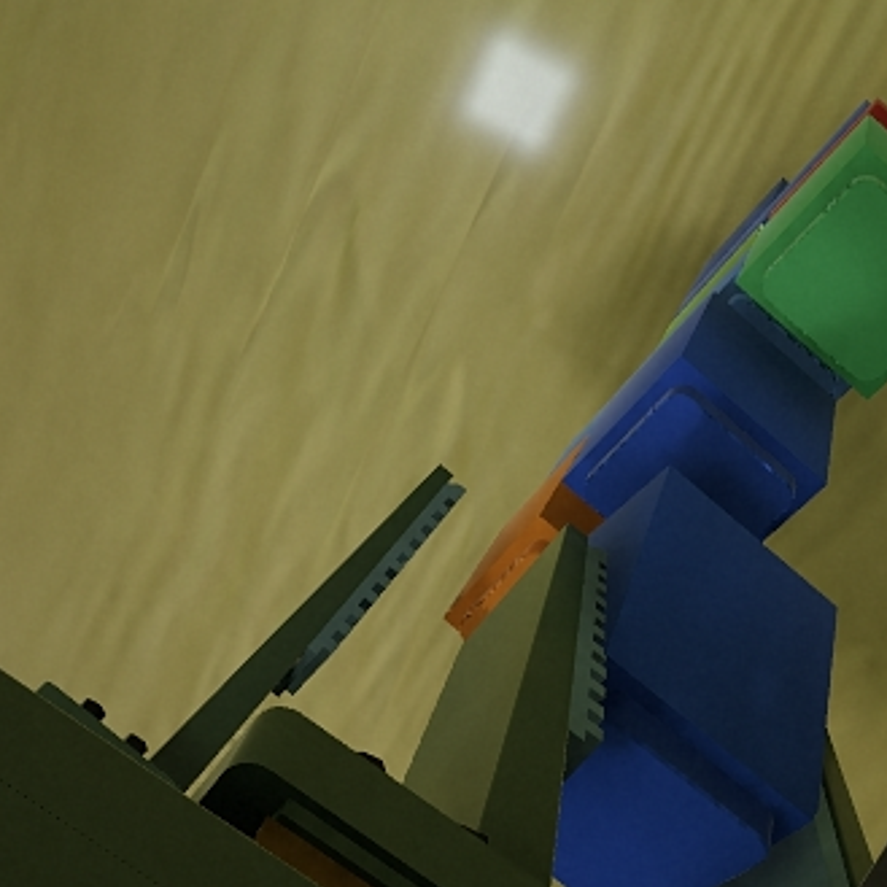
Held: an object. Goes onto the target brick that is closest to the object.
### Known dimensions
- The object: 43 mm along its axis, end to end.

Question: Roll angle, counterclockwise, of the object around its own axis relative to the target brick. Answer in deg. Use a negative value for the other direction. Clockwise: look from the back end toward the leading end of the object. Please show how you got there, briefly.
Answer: Across its leading end, its midline runs from [598, 526] to [760, 660]
Matched to the target brick, that would run from [596, 528] to [762, 658]
So it's rolled about 2° clockwise
Answer: -2
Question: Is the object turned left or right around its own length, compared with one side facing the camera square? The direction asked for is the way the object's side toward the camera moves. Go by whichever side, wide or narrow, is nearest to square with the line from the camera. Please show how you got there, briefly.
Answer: Across its leading end, its midline runs from [598, 526] to [760, 660]
Square to the camera, that would run from [575, 563] to [787, 626]
So it's rolled about 30° right
Answer: Right
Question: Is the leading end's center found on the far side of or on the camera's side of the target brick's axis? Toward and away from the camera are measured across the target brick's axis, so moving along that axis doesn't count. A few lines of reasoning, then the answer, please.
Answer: Leading end at [680, 594], target brick at [685, 495]
Gap along the axis ≈ 23.8 mm
Pushed straight on, it lands at [703, 520]
Its miss has a component of 18.2 px away from the camera
Scale that way ≈ 5.37 px/mm
Offset = 18.2 / 5.37 = 3.4 mm
Answer: Far side
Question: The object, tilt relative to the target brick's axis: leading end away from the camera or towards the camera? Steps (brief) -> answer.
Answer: If it were straight, the object would be seen about 32° from end-on
It's seen about 40° from end-on
Its back end leans 40 - 32 = 8° away from the camera, so its leading end points towards the camera
Answer: Towards
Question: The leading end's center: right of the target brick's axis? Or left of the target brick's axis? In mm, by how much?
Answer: Right, 4.2 mm
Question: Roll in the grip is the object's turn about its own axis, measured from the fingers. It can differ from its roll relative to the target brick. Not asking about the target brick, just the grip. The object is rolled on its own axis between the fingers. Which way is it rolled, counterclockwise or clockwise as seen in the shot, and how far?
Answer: Clockwise, 2°
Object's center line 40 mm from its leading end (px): [620, 809]
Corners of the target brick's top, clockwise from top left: [677, 385], [804, 497], [692, 596], [572, 492]
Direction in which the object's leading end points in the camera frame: [0.25, -0.51, 0.83]
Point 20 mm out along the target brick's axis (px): [663, 553]
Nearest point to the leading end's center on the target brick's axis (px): [659, 565]
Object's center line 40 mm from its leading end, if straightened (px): [623, 772]
